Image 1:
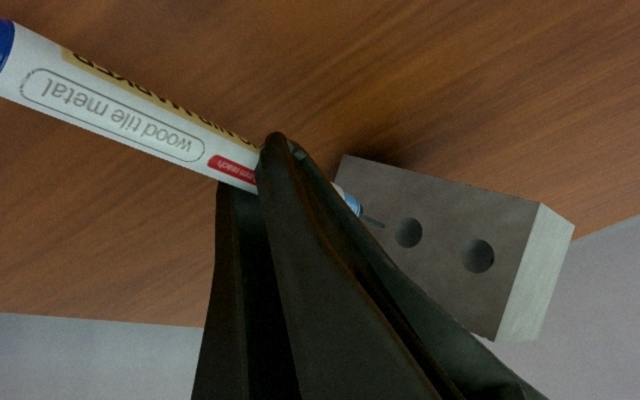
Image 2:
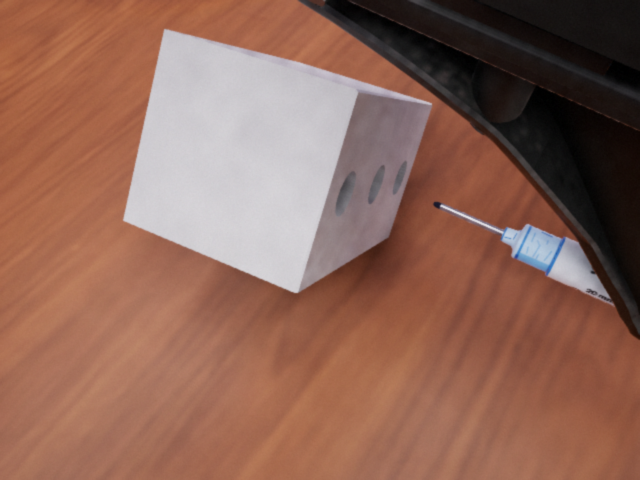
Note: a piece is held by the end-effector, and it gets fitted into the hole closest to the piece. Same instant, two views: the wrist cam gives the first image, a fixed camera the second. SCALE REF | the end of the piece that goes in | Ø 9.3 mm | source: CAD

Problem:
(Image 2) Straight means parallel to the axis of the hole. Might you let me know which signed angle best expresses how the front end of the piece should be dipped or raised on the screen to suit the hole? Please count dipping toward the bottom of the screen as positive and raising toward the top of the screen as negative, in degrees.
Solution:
+4°
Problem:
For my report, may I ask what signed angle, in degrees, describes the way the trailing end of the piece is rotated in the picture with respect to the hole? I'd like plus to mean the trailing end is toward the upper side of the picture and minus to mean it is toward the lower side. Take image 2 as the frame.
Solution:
-4°
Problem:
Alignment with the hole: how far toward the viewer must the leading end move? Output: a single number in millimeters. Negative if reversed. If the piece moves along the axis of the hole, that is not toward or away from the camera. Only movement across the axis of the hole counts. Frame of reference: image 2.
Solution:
0
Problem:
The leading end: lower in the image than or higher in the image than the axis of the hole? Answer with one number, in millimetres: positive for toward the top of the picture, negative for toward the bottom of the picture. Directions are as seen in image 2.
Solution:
0
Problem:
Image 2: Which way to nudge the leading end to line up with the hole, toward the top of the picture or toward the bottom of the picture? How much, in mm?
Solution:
0 mm
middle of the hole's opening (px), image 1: (408, 232)
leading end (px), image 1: (384, 226)
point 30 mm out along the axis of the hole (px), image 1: (362, 219)
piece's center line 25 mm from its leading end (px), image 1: (344, 209)
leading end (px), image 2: (433, 203)
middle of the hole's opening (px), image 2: (376, 184)
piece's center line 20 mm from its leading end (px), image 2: (505, 234)
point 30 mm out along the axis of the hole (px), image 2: (484, 223)
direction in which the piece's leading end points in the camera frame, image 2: [-0.87, -0.42, 0.28]
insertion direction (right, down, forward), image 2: [-0.89, -0.35, 0.28]
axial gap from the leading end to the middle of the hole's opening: 16 mm
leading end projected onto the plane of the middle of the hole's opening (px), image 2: (377, 183)
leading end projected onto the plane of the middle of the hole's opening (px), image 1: (406, 233)
